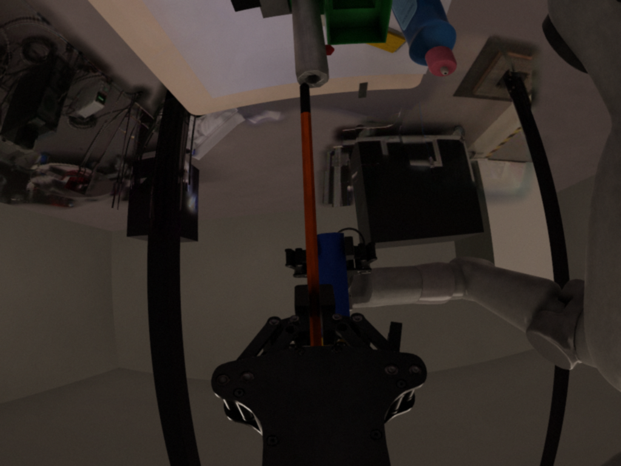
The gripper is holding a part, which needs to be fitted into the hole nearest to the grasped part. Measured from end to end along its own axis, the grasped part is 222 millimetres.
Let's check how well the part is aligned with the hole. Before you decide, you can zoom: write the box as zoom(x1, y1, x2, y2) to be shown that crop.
zoom(270, 40, 370, 140)
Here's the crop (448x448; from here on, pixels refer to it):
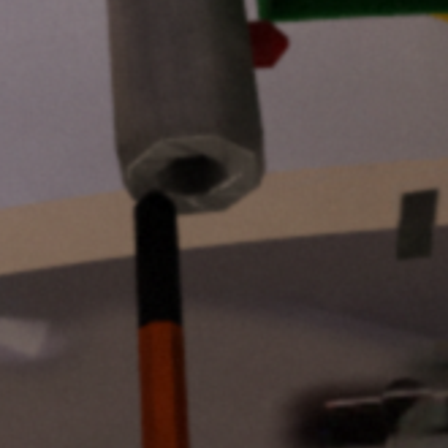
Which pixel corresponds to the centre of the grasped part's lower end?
(154, 198)
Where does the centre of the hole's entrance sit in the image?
(193, 177)
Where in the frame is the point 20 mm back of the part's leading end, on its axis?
(158, 294)
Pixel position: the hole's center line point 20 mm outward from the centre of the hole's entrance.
(202, 274)
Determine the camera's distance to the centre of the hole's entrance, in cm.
22.4 cm
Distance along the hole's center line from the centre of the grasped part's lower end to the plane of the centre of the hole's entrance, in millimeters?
1 mm
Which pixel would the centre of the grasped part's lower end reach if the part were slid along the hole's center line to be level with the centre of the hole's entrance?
(154, 193)
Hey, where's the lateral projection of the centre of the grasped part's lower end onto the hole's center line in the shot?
(194, 182)
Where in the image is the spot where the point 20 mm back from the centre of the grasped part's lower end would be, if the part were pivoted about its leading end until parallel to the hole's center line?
(162, 294)
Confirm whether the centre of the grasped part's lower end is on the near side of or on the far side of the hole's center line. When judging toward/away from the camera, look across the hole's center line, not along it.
Far side
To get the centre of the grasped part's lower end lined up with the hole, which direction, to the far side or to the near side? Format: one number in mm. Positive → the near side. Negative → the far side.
3
